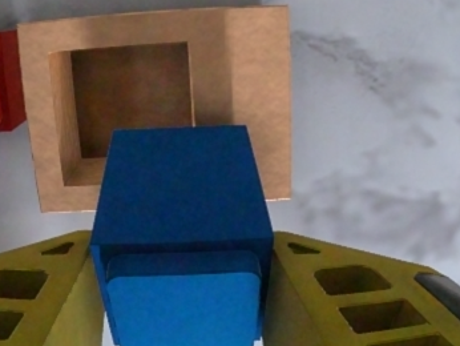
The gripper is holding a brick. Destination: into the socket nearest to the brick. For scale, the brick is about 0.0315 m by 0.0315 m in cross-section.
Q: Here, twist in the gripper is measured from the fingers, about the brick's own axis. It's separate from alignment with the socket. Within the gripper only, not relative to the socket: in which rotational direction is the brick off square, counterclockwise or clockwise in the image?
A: Counterclockwise
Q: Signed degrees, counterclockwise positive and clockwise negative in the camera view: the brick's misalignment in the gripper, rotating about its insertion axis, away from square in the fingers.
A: 2°
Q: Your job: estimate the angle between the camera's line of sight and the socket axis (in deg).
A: 14
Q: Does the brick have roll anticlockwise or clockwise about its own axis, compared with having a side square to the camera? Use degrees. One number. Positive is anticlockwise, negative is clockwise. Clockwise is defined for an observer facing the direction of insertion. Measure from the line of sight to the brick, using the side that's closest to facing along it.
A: 1
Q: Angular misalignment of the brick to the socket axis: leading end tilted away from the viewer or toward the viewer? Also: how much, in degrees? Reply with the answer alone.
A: 16° toward
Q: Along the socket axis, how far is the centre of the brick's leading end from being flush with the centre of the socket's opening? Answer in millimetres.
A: Unclear from nearly end-on: roughly 5 to 18 mm. A side view would help.
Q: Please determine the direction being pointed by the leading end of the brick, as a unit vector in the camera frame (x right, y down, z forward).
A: [-0.01, -0.50, 0.86]
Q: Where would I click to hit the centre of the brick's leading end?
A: [182, 181]
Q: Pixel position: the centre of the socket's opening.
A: [123, 117]
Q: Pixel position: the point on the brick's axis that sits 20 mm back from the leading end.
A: [183, 235]
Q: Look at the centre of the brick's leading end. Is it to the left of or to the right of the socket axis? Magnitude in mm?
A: 17.5 mm right
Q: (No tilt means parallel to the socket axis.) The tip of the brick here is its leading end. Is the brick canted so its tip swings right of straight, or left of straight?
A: Left
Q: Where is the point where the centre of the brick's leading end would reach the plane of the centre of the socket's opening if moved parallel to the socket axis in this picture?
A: [181, 172]
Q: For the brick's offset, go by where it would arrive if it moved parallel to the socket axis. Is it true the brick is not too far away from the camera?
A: No
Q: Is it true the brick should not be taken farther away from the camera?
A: Yes
